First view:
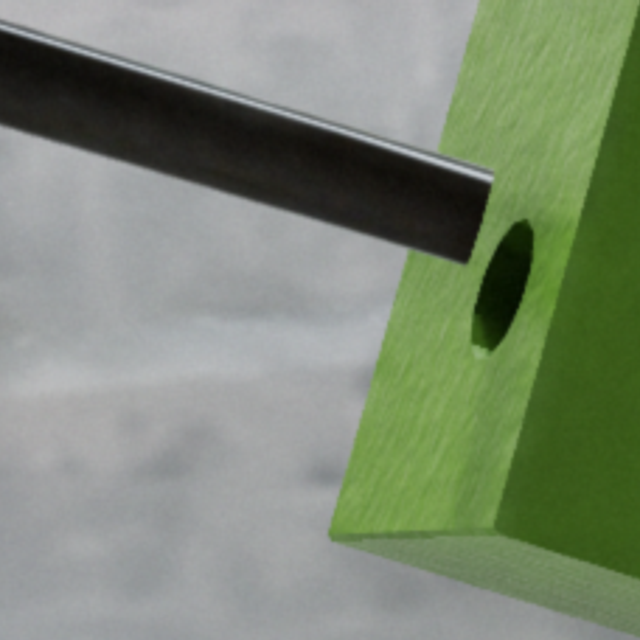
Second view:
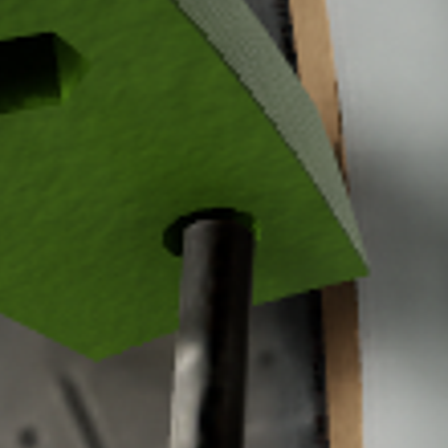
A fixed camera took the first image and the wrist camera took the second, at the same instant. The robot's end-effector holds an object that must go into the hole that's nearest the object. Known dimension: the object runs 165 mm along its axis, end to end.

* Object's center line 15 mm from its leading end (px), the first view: (266, 153)
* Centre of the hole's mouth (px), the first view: (501, 289)
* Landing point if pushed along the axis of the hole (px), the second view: (213, 212)
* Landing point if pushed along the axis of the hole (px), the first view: (526, 235)
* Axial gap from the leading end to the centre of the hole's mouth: 3.5 mm
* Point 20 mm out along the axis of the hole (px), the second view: (243, 383)
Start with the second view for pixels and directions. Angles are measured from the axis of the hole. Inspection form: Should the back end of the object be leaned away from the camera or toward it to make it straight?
The back end should be leaned 5° toward the camera.
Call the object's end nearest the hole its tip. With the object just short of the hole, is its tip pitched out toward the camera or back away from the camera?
Out toward the camera
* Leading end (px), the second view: (219, 236)
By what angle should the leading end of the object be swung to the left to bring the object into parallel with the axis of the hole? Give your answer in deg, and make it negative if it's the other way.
12
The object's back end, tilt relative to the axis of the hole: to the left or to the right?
Left
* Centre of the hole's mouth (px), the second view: (211, 235)
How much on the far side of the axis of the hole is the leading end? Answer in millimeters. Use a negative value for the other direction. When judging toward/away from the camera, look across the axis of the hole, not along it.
-4.2
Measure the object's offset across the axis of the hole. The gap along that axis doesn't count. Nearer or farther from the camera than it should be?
nearer
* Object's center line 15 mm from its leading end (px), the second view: (211, 359)
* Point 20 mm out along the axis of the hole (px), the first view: (230, 193)
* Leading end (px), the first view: (479, 218)
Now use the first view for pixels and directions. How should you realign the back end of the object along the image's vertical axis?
Tilt it up
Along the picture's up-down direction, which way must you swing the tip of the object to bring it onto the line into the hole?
Downward
